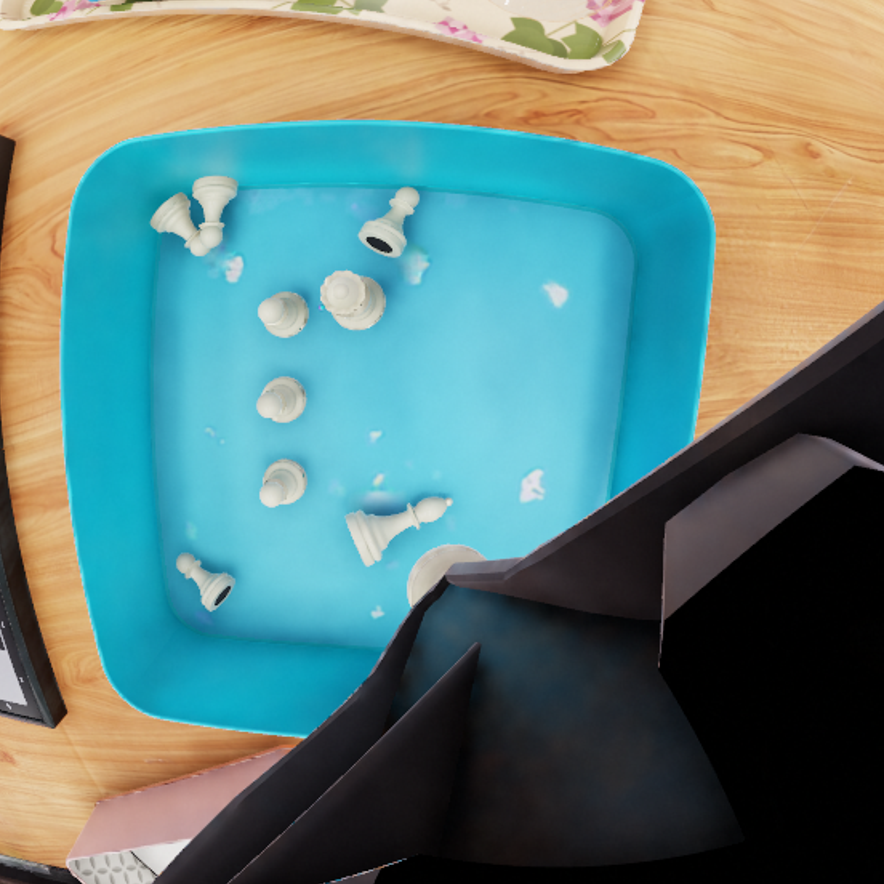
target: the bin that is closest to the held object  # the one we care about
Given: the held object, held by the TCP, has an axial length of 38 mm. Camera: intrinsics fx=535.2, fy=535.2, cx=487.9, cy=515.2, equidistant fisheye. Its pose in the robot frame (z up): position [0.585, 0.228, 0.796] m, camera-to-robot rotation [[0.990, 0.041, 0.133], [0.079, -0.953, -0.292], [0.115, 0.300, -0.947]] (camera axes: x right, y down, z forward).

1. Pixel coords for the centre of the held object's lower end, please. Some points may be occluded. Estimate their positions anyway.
(450, 586)
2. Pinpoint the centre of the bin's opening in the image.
(356, 465)
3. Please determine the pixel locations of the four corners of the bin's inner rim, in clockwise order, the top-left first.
(82, 152), (714, 179), (624, 736), (115, 710)
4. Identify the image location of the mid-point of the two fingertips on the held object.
(503, 584)
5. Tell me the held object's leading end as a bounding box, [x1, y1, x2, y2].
[406, 543, 492, 628]
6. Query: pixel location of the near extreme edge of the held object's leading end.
(455, 543)
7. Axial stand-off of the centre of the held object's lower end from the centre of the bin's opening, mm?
Hard to tell from nearly end-on: probably 16 to 31 mm. A side view would help.
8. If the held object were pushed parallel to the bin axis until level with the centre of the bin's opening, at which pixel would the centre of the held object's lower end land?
(446, 548)
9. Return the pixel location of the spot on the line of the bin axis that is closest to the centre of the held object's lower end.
(342, 489)
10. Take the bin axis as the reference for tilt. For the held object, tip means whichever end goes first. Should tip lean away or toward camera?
toward
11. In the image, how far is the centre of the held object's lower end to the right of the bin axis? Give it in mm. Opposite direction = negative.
26.2
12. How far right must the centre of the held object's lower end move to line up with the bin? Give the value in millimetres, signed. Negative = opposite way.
-26.2
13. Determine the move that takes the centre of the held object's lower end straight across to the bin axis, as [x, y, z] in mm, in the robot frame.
[-24.2, 21.5, 0.0]
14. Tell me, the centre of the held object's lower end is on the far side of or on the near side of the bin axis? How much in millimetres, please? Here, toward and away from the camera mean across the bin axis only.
19.0 mm to the far side
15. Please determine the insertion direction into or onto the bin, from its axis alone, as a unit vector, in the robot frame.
[0.00, 0.00, -1.00]
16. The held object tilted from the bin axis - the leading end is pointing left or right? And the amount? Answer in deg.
8 deg left
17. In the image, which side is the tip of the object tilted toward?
Left
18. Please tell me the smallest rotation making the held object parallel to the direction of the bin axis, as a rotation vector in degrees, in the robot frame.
[9, -9, 0]
